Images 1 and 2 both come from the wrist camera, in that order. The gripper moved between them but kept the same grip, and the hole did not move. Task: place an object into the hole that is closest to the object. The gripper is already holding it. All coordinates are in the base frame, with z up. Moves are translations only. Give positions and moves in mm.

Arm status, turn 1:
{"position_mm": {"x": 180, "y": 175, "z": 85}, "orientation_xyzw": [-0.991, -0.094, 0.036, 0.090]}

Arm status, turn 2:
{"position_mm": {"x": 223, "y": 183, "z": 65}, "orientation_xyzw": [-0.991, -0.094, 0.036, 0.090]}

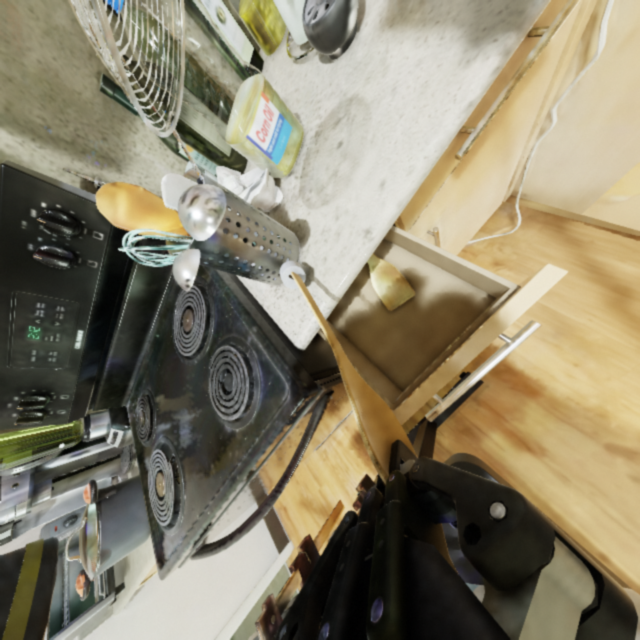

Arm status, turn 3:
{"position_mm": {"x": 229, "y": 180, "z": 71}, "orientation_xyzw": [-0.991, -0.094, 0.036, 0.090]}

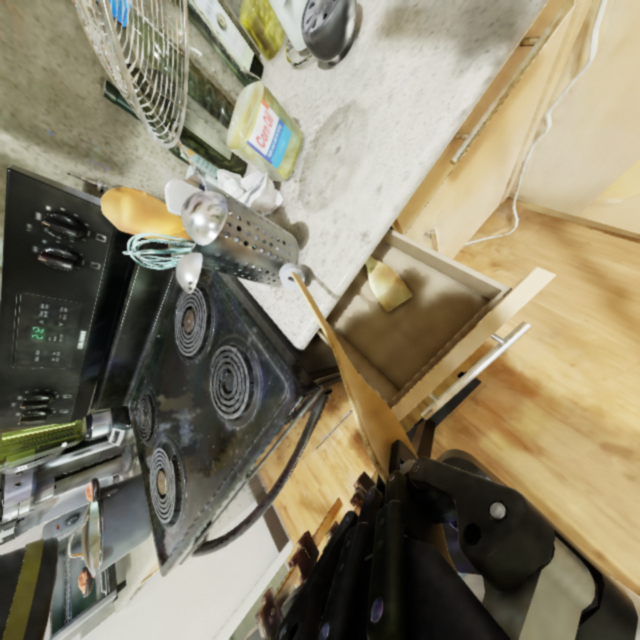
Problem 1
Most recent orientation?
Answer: [-0.991, -0.094, 0.036, 0.090]
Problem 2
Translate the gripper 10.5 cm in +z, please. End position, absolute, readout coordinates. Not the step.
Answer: {"x": 229, "y": 180, "z": 176}
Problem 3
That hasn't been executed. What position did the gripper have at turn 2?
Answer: {"x": 223, "y": 183, "z": 65}
